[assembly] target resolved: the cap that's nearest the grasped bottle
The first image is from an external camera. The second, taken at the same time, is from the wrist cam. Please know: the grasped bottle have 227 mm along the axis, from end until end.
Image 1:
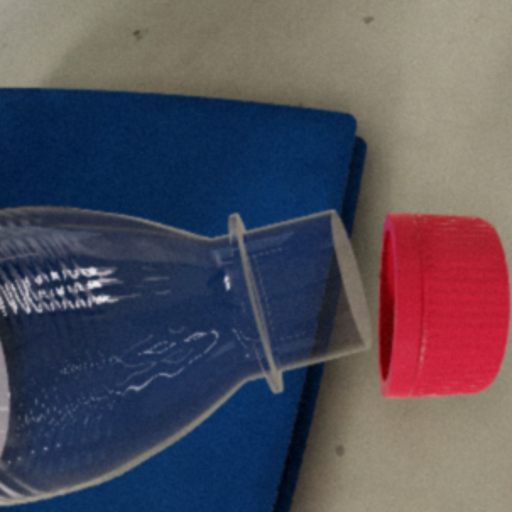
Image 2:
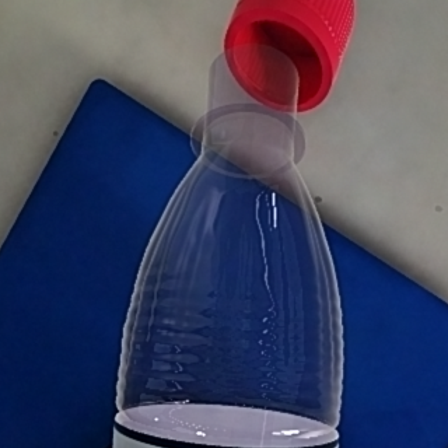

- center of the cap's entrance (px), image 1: (386, 305)
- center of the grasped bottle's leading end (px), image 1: (350, 279)
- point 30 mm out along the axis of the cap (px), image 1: (215, 299)
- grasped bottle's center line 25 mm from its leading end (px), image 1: (212, 313)
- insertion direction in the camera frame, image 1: [0.99, 0.01, -0.13]
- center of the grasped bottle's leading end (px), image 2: (252, 84)
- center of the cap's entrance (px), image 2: (277, 68)
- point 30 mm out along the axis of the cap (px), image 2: (236, 173)
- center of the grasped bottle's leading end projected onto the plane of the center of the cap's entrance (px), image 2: (261, 62)
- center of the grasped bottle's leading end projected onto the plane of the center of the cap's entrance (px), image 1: (385, 279)
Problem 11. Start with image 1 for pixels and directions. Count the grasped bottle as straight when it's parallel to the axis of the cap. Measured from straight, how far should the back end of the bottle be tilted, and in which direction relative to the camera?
6°, away from the camera
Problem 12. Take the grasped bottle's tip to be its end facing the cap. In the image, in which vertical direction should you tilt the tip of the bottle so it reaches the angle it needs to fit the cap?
Down
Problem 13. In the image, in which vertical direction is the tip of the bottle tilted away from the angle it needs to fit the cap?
Up
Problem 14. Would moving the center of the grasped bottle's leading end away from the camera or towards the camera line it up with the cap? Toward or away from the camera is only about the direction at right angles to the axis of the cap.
towards
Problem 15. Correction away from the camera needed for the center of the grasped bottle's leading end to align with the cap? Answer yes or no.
no
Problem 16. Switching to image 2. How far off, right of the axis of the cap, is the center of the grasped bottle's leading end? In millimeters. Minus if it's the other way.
-4.6
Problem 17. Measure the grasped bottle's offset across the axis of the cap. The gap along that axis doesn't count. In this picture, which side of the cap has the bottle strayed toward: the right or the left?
It has strayed toward the left.
